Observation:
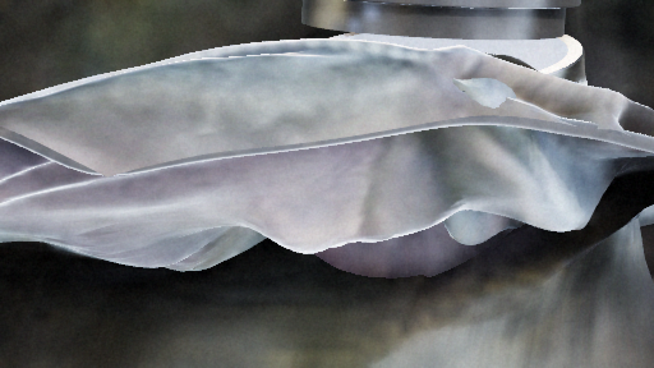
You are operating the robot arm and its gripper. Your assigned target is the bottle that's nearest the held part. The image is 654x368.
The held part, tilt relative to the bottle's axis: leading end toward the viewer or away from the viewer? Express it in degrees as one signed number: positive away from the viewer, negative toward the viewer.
-8
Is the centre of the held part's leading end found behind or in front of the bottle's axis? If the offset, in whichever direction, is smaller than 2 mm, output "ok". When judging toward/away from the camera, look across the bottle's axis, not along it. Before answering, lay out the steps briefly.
Leading end at (432, 27), bottle at (435, 54)
Gap along the axis ≈ 7.0 mm
Pushed straight in, it lands at (433, 53)
Its miss has a component of 0.6 px away from the viewer
Scale that way ≈ 0.88 px/mm
Offset = 0.6 / 0.88 = 0.7 mm
So: ok
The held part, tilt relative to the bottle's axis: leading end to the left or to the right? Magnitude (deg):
left, 6°
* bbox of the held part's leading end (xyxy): [302, 17, 563, 40]
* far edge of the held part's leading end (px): (430, 18)
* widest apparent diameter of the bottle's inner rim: 264 px
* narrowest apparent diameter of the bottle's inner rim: 62 px
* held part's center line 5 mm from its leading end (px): (433, 8)
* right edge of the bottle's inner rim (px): (569, 47)
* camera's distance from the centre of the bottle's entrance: 46.2 cm
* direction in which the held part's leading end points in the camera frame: [-0.04, 0.99, 0.16]
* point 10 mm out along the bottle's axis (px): (434, 17)
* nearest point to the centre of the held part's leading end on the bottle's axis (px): (434, 28)
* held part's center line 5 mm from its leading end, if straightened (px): (431, 9)
